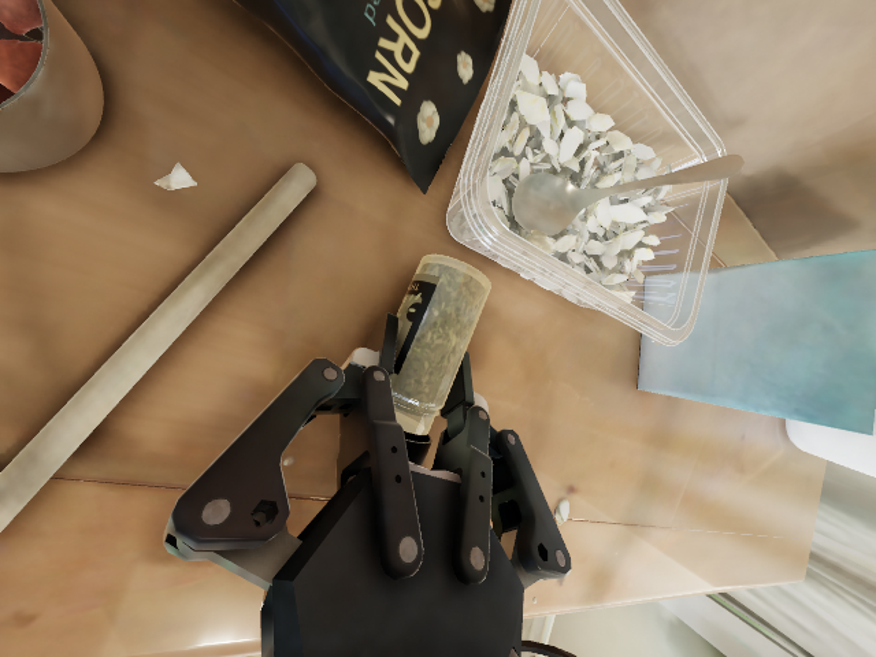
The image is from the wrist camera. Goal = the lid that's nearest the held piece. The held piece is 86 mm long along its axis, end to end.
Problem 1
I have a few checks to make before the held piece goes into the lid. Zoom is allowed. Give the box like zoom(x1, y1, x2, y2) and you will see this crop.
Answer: zoom(260, 230, 560, 530)
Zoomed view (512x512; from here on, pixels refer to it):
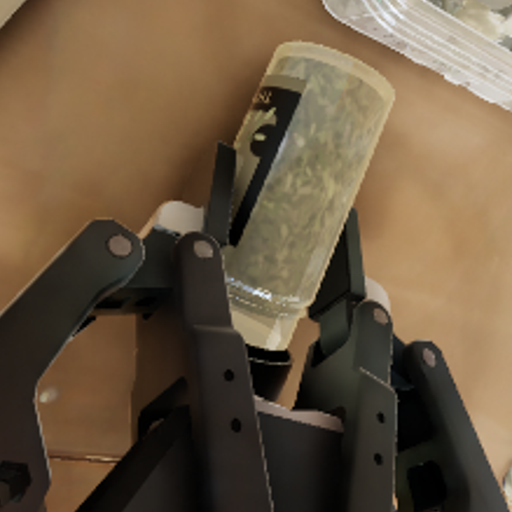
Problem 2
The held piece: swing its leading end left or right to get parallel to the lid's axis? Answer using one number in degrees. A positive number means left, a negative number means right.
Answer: -1
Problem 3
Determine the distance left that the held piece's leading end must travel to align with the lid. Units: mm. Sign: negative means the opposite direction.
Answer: 0.6
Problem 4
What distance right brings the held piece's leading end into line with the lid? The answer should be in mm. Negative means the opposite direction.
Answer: -0.6
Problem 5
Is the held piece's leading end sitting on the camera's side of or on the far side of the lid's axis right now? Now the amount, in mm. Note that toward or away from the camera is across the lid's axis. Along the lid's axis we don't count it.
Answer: Unclear from this view: somewhere between 8.0 mm to the camera's side and 6.0 mm to the far side. I'd look again from closer, or from another side.
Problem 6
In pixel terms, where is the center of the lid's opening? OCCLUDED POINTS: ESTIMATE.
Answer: (225, 331)
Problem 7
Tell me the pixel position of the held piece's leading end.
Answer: (230, 322)
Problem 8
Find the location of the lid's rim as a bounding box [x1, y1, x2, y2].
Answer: [157, 304, 289, 362]
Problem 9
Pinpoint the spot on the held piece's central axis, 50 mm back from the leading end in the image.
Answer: (293, 172)
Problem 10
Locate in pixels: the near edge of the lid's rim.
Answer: (218, 347)
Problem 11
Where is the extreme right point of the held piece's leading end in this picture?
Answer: (287, 345)
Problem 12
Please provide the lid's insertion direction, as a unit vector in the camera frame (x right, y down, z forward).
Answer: [-0.37, 0.92, -0.14]
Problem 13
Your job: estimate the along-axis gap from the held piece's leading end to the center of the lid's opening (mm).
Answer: 2.5 mm
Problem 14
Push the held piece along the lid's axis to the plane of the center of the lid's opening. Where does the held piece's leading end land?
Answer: (227, 329)
